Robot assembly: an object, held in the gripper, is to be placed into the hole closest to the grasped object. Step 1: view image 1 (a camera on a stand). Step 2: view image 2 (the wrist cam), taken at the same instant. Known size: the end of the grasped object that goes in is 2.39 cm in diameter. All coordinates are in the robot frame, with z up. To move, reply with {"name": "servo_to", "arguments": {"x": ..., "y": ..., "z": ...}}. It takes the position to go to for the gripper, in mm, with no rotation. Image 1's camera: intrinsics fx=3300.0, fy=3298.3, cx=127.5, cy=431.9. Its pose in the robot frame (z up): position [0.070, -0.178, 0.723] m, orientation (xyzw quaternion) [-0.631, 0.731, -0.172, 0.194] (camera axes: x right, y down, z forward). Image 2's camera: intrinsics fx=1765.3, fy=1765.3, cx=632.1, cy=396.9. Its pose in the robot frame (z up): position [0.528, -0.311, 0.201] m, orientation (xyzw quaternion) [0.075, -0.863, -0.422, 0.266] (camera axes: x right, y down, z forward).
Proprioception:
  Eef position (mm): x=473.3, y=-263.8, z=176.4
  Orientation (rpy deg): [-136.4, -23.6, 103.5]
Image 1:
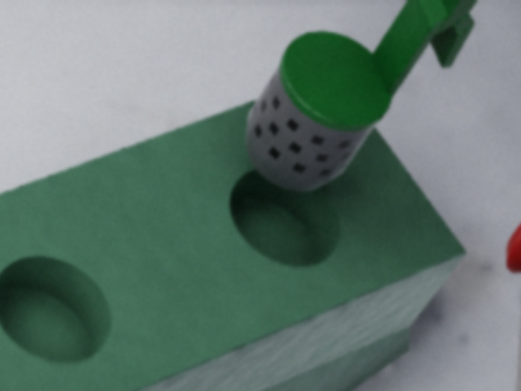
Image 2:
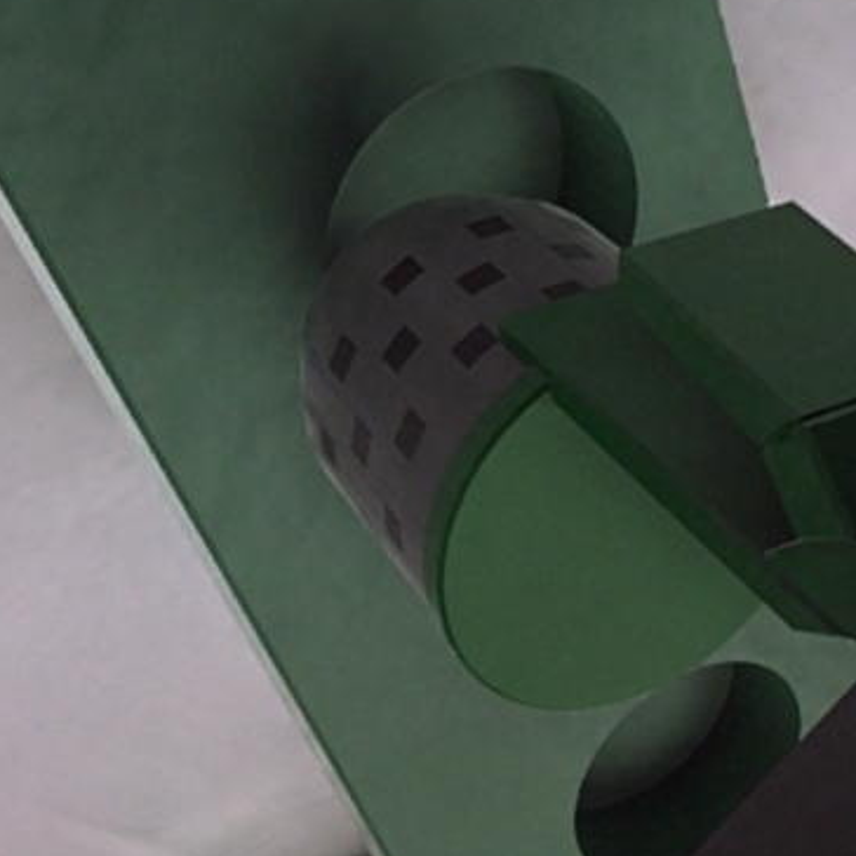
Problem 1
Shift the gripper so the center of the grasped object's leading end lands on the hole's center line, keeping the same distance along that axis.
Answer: {"name": "servo_to", "arguments": {"x": 464.4, "y": -265.9, "z": 175.4}}
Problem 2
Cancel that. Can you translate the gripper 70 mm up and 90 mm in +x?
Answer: {"name": "servo_to", "arguments": {"x": 563.3, "y": -263.8, "z": 246.4}}
